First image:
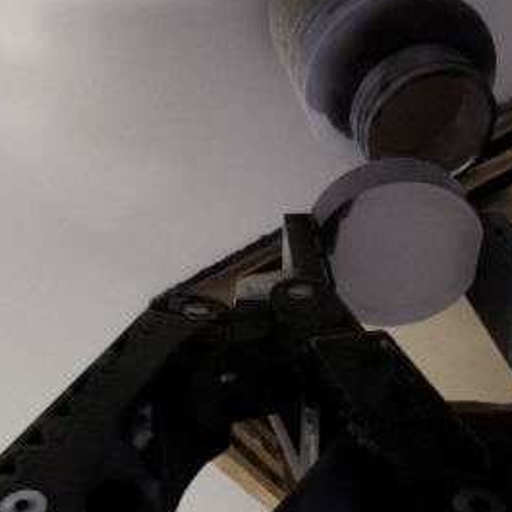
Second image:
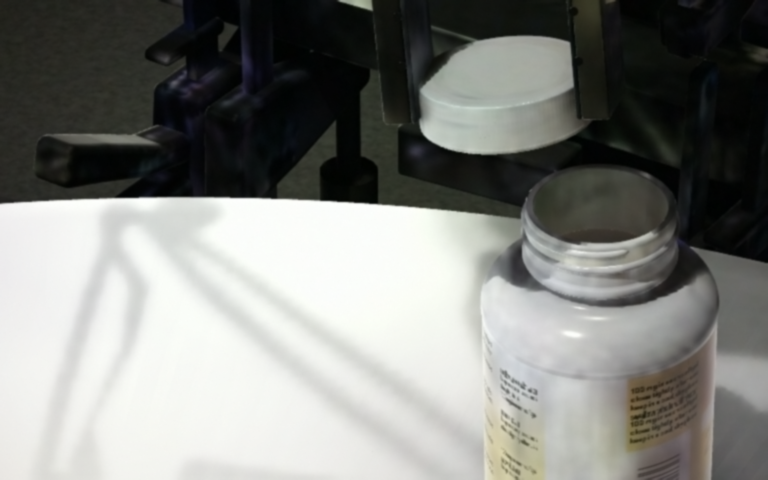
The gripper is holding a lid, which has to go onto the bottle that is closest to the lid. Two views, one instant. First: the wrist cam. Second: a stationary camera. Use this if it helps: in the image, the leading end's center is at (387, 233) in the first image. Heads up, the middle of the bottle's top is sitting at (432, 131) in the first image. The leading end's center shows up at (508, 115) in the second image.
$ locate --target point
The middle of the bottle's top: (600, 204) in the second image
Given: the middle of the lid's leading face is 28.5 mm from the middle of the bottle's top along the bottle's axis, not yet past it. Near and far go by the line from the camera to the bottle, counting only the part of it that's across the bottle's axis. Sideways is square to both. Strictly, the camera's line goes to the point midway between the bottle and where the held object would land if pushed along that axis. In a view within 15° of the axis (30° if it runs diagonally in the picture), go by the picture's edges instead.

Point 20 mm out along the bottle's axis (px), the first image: (460, 172)
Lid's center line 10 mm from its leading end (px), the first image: (396, 256)
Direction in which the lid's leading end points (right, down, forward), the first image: [-0.01, -0.53, 0.85]
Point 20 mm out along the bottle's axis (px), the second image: (601, 131)
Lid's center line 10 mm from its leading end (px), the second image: (504, 75)
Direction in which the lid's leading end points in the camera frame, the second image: [0.12, 0.89, 0.45]
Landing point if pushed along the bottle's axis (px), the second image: (510, 221)
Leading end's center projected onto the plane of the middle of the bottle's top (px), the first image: (356, 169)
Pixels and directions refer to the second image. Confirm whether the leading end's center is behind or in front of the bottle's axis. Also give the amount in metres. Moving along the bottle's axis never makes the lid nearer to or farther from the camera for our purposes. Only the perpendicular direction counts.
0.0068 m in front
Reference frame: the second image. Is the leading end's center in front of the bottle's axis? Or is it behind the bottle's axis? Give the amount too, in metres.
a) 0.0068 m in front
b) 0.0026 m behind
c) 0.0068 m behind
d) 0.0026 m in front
a
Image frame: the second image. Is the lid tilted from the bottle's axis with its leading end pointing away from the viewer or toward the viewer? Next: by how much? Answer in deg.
8° toward
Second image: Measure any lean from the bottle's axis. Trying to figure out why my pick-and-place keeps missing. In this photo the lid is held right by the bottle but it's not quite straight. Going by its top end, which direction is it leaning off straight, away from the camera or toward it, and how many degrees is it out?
Away from the camera, 8°
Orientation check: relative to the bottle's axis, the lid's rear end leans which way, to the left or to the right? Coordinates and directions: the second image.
Left
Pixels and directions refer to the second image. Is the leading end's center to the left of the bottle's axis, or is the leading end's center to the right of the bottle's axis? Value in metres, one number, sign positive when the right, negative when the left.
-0.0209
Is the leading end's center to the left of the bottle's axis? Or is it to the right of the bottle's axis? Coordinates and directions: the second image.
Left
